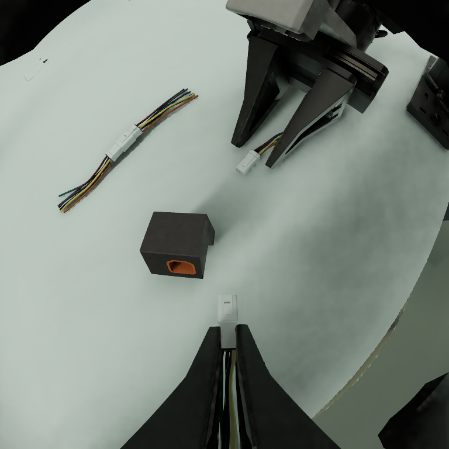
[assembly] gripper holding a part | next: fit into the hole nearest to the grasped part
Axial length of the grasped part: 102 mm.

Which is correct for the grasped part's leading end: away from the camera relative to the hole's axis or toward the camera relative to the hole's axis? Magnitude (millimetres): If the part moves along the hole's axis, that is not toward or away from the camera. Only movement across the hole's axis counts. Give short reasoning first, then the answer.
Leading end at [226, 297], hole at [181, 268]
Gap along the axis ≈ 9.5 mm
Pushed straight in, it lands at [228, 281]
Its miss has a component of 5.9 px away from the camera
Scale that way ≈ 0.92 px/mm
Offset = 5.9 / 0.92 = 6.4 mm
Answer: 6.4 mm away

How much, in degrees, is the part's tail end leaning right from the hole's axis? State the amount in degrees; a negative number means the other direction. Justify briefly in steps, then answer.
Leading end at [226, 297]
50 mm back along its center line: [230, 400]
If it were straight, that would be at [217, 399]
The difference has a component of 12.8 px right
At about 2.34 px/mm, that's 12.8 / 2.34 = 5.5 mm
Its tail end leans asin(5.5 / 50) = 6° that way, so its leading end points left
Answer: 6

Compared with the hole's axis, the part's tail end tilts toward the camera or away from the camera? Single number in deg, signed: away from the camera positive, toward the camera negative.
0
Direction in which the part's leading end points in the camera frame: [-0.03, -0.77, 0.64]
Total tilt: 6°
